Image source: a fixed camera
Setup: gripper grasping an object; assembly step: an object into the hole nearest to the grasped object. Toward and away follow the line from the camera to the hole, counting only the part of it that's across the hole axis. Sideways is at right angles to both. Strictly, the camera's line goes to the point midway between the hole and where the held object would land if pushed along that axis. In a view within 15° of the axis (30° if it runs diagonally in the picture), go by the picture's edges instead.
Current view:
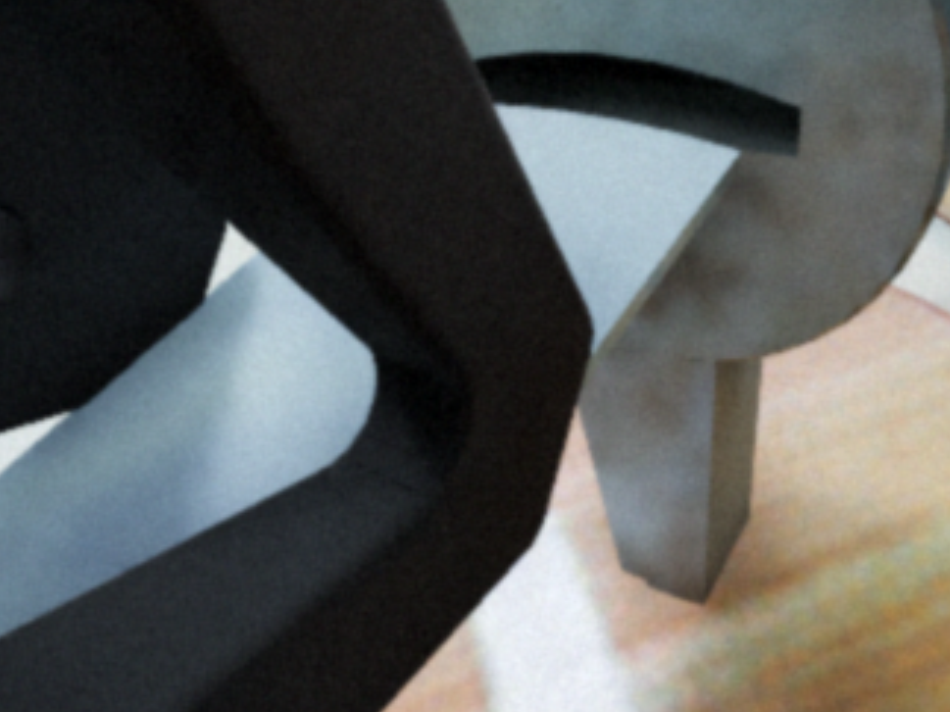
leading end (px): (570, 127)
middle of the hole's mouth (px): (597, 92)
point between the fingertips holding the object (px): (344, 346)
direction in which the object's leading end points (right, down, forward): [0.52, -0.59, 0.61]
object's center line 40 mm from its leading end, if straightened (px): (236, 390)
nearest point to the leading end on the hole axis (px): (589, 98)
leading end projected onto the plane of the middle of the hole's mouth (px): (578, 120)
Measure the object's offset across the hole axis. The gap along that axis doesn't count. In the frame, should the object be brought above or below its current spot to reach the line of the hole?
Above
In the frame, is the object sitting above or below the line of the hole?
Below
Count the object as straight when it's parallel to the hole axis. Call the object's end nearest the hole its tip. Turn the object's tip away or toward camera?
away
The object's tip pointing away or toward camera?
toward
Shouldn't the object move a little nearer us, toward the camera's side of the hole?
Yes
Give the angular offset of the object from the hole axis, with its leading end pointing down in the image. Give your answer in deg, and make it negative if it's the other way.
-6
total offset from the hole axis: 4 mm
